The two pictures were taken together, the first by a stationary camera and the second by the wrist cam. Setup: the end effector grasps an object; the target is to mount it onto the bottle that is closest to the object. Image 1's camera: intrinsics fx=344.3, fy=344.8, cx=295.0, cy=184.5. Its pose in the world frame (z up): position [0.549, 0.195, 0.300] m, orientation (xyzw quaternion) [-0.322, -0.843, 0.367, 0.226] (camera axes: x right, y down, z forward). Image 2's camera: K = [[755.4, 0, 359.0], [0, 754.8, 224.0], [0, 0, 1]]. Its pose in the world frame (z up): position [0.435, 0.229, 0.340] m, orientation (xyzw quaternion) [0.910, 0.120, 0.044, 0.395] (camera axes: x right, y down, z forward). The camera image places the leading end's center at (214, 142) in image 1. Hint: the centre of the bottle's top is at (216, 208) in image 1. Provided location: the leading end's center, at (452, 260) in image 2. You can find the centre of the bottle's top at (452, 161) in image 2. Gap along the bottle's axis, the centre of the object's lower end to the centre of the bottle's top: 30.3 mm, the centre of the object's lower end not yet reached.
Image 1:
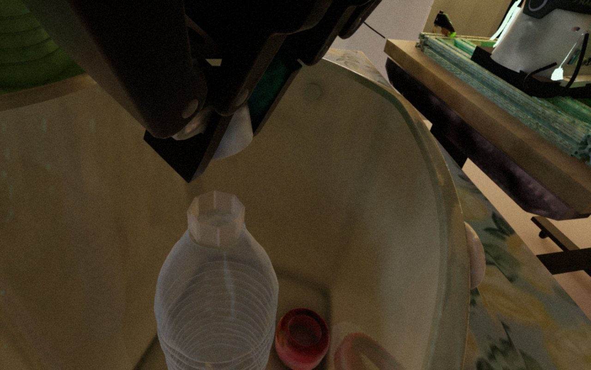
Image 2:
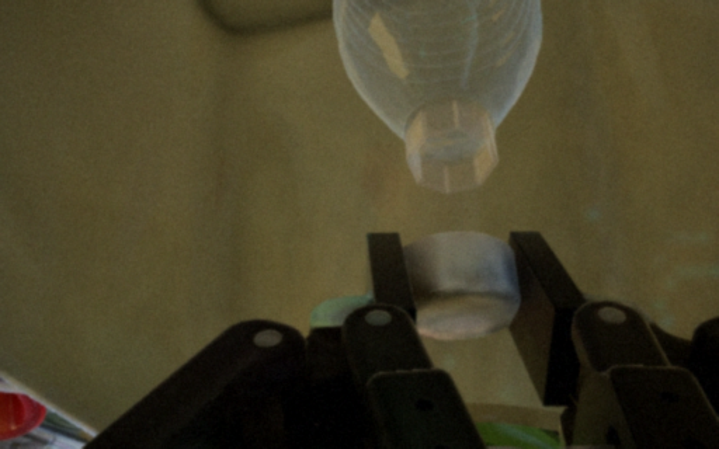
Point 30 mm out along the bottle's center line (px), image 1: (216, 147)
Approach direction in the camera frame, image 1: [-0.14, 0.76, 0.63]
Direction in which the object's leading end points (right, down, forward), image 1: [0.06, 0.82, 0.57]
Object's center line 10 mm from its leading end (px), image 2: (456, 300)
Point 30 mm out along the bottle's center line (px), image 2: (461, 251)
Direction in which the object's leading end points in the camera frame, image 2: [-0.02, -0.86, 0.51]
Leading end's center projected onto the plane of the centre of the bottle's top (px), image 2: (444, 169)
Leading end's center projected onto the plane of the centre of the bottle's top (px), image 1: (214, 203)
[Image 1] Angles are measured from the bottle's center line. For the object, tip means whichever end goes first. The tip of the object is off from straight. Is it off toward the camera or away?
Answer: toward
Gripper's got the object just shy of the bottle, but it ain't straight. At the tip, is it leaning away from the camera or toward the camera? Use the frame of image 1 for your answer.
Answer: Toward
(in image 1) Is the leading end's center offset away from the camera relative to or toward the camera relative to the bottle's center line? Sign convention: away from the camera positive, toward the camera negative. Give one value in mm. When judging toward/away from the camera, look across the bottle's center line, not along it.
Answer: 3.0
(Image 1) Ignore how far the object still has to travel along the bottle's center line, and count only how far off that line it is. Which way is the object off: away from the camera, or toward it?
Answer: away
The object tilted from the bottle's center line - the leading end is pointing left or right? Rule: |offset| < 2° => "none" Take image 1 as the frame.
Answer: Right
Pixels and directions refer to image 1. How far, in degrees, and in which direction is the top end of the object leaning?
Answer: 11° to the left
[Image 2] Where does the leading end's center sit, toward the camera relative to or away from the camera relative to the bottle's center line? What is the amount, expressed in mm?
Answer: Away, 2.3 mm
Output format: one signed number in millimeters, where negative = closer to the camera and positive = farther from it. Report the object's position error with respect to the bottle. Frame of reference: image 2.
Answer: 2.3
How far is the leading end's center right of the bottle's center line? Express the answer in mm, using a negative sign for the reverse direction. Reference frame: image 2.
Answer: -2.2
